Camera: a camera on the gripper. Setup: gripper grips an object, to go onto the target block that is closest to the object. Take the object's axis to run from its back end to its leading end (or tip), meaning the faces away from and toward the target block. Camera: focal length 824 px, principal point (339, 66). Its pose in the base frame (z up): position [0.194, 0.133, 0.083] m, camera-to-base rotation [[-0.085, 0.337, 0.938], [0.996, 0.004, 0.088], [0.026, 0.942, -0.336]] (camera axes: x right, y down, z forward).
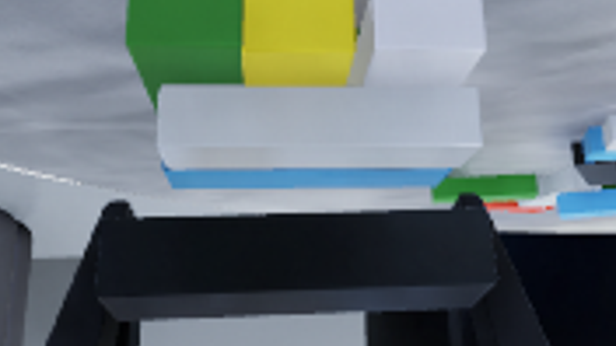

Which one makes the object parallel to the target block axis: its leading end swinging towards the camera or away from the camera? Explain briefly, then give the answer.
If it were straight, the object would be seen about 82° from end-on
It's seen about 73° from end-on
Its back end leans 82 - 73 = 9° towards the camera, so its leading end points away from the camera
Answer: Towards

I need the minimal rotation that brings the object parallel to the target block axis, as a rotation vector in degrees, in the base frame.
[1, 8, 0]

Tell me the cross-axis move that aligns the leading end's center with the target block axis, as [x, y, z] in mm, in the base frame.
[-0.2, 0.3, 0.0]

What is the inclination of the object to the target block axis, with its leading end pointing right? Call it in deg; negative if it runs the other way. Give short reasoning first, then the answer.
Leading end at (297, 229)
10 mm back along its center line: (299, 301)
If it were straight, that would be at (297, 303)
The difference has a component of 1.4 px right
At about 7.39 px/mm, that's 1.4 / 7.39 = 0.2 mm
Its back end leans asin(0.2 / 10) = 1° that way, so its leading end points left
Answer: -1

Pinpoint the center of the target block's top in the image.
(297, 69)

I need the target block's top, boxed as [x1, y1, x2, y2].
[239, 50, 359, 86]

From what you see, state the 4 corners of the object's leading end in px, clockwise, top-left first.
(100, 217), (488, 206), (464, 240), (121, 251)

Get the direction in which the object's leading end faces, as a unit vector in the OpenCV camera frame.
[-0.05, -0.88, 0.47]

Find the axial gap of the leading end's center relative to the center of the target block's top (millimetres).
23.7

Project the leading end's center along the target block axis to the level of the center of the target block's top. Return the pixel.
(295, 70)
